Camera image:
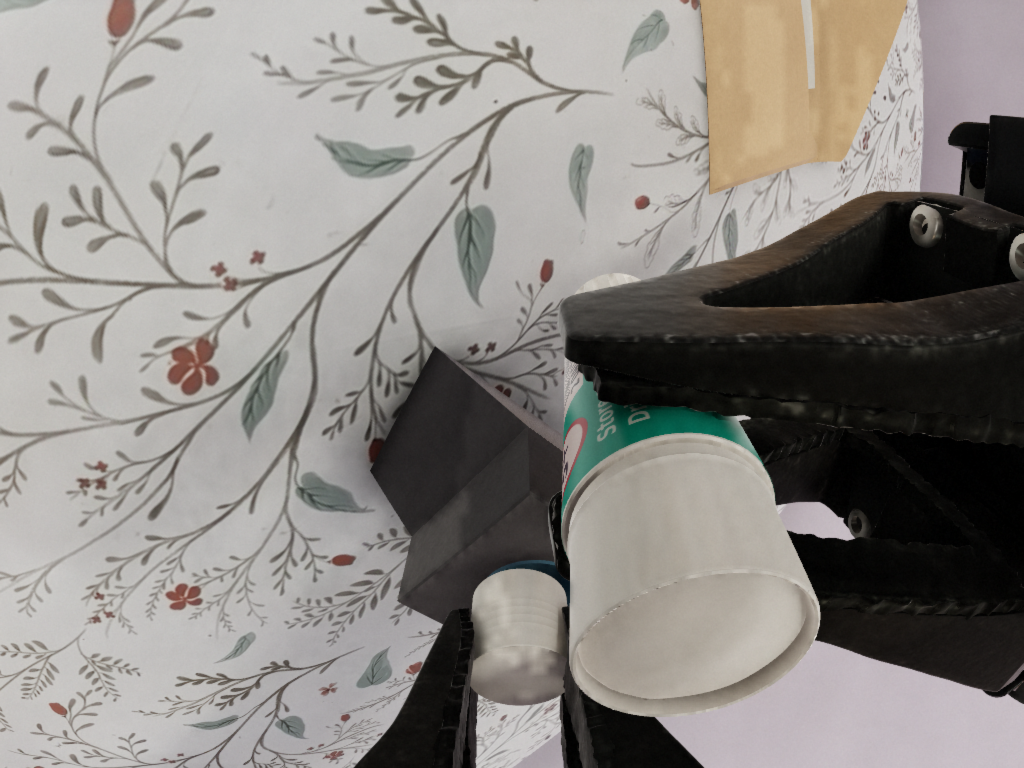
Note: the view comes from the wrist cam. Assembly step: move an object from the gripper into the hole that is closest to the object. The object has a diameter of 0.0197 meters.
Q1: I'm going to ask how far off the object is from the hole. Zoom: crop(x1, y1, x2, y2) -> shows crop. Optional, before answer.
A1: crop(370, 430, 670, 730)
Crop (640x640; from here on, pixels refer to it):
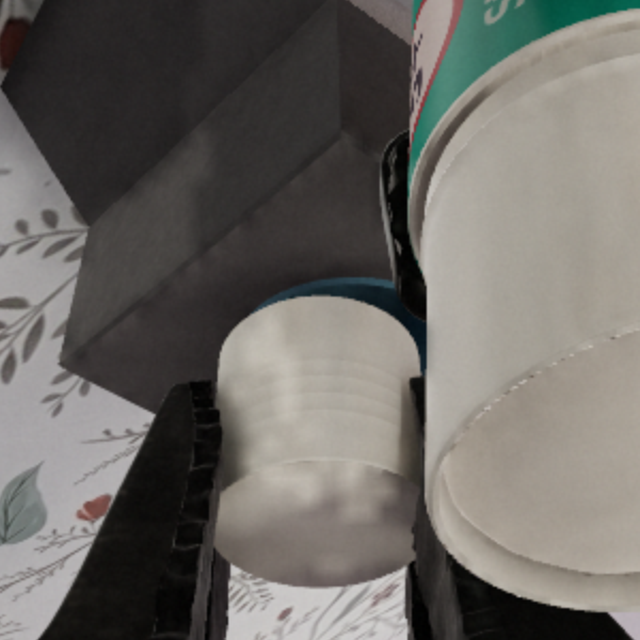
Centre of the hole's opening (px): [349, 350]
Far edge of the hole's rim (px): [349, 407]
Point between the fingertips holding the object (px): [315, 428]
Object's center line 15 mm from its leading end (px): [321, 483]
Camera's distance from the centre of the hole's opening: 12.6 cm
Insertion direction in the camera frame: [0.01, -0.47, 0.88]
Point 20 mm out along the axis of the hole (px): [353, 499]
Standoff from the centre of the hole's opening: 11 mm
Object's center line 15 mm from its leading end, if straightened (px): [319, 495]
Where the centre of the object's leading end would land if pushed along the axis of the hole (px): [319, 283]
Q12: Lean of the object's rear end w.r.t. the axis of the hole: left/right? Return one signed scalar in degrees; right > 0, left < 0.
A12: 1
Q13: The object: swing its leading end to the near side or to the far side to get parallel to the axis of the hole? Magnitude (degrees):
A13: 8° to the near side
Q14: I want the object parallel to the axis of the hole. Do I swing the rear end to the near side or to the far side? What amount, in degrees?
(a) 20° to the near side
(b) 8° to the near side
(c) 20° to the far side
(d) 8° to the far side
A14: d
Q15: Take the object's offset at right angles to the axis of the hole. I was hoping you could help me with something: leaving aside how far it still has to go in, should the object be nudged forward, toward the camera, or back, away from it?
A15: back
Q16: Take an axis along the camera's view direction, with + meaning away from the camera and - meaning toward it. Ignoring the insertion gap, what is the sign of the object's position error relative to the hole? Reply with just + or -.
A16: -
